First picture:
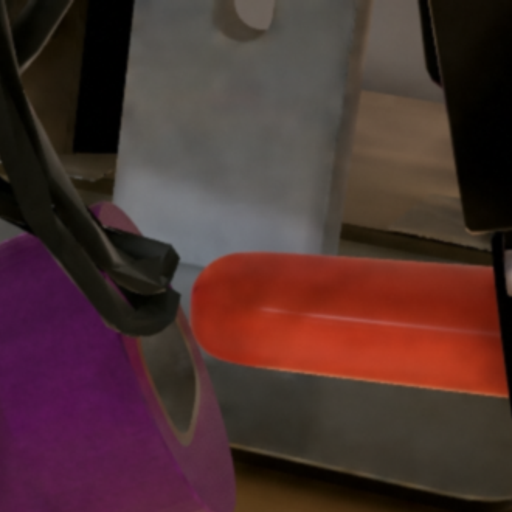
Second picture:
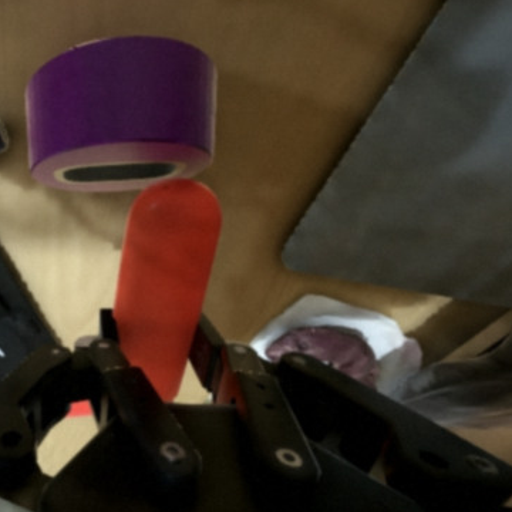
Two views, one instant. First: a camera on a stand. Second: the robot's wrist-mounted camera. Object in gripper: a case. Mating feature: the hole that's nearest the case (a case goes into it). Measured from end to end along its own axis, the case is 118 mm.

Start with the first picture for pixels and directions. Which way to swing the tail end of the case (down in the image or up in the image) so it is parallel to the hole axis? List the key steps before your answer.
Leading end at [191, 301]
50 mm back along its center line: [445, 324]
If it were straight, that would be at [428, 208]
The difference has a component of 115.3 px down in the image
At about 5.14 px/mm, that's 115.3 / 5.14 = 22.4 mm
Its tail end leans asin(22.4 / 50) = 27° that way, so its leading end points up in the image
Answer: Up
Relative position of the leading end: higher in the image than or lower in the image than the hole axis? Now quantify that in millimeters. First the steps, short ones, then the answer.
Leading end at [191, 301], hole at [169, 359]
Gap along the axis ≈ 4.3 mm
Pushed straight in, it lands at [172, 308]
Its miss has a component of 45.6 px up in the image
Scale that way ≈ 5.1 px/mm
Offset = 45.6 / 5.1 = 8.9 mm
Answer: Higher, 8.9 mm
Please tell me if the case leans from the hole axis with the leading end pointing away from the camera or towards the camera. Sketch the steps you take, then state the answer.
If it were straight, the case would be seen about 79° from end-on
It's seen about 83° from end-on
Its tail end leans 83 - 79 = 4° away from the camera, so its leading end points towards the camera
Answer: Towards
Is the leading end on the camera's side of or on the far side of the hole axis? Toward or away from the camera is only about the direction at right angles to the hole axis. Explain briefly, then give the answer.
The first picture: leading end at [191, 301], hole at [169, 359]
The second picture: leading end at [181, 180], hole at [118, 173]
Let g be the gap along the axis, d the offset away from the first picture's camera, and s the offset downward in the first picture
s ≈ -8.9 mm
In the first picture it looks 8.4 mm out along the axis: 0.98 g + 0.2 d = 8.4
In the second picture it looks 22.8 mm across the axis (right is positive): 0.94 d - 0.34 s = 22.8
Solving: g = 4.3 mm, d = 21.0 mm
Answer: Far side
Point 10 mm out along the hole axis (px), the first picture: [217, 340]
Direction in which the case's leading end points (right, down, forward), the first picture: [-0.97, -0.10, 0.21]
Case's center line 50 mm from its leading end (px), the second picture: [158, 295]
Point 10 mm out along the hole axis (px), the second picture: [118, 201]
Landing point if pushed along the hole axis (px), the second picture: [181, 167]
